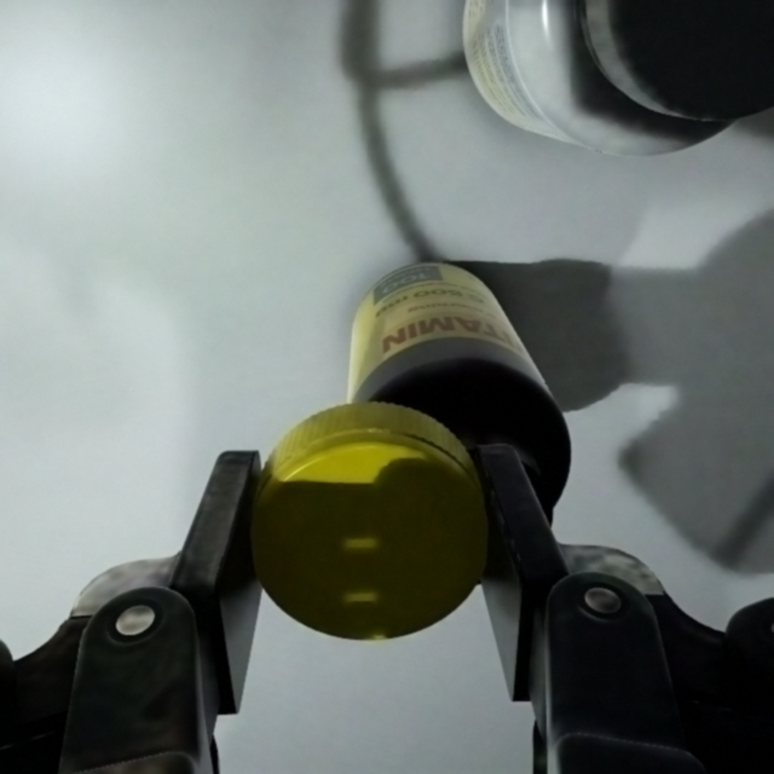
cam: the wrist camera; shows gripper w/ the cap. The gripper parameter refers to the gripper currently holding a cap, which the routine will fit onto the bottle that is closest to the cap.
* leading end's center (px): [369, 501]
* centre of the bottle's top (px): [470, 521]
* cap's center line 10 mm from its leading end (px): [370, 534]
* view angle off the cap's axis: 33°
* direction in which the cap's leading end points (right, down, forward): [-0.04, -0.40, 0.92]
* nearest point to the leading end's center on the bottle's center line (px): [475, 538]
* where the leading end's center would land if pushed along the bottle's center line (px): [369, 484]
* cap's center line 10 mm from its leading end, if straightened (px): [369, 535]
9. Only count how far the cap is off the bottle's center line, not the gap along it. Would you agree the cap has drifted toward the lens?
Yes
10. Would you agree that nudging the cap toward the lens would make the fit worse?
Yes
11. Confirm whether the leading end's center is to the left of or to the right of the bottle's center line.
left
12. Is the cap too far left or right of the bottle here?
left
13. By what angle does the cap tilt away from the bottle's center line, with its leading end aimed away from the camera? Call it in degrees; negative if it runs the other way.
1
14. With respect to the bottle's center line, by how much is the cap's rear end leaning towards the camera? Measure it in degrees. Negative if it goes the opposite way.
1
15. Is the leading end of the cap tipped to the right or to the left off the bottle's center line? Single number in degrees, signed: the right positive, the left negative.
-1
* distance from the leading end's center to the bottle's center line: 21 mm
